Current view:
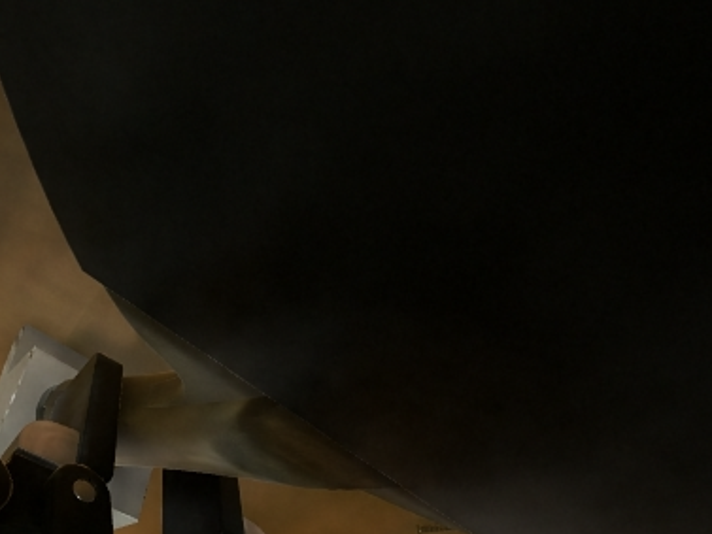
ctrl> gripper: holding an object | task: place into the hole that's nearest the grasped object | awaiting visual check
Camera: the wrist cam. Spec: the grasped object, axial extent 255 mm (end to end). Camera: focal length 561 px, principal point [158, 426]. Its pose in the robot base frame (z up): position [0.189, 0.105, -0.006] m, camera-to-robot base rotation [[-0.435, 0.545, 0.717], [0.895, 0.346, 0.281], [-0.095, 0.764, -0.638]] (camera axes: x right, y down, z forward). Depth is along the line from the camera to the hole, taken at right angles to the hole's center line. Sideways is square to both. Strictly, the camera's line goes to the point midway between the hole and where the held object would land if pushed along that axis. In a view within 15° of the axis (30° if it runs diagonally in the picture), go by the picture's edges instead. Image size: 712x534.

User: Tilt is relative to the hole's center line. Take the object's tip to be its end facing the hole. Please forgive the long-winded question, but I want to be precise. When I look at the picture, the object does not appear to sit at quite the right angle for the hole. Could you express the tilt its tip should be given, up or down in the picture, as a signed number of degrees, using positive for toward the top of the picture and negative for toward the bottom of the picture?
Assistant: -12°
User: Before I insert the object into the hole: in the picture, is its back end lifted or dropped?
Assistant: Dropped
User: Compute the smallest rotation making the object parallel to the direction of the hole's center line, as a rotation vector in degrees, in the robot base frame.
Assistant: [-3, -18, 2]
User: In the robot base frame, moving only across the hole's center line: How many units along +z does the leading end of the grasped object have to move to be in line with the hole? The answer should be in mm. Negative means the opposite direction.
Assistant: 0
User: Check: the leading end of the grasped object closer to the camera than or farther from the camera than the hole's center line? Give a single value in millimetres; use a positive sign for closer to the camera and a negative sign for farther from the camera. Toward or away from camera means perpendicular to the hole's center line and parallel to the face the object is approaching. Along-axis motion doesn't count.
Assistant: 0
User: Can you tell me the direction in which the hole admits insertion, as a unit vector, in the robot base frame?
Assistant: [0.96, -0.18, -0.22]
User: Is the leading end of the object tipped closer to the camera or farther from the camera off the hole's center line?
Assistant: farther
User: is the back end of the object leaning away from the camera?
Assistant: no
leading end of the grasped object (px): [93, 422]
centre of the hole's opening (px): [86, 426]
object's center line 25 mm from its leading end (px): [129, 422]
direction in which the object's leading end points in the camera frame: [-0.49, -0.01, 0.87]
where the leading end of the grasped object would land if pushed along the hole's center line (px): [86, 427]
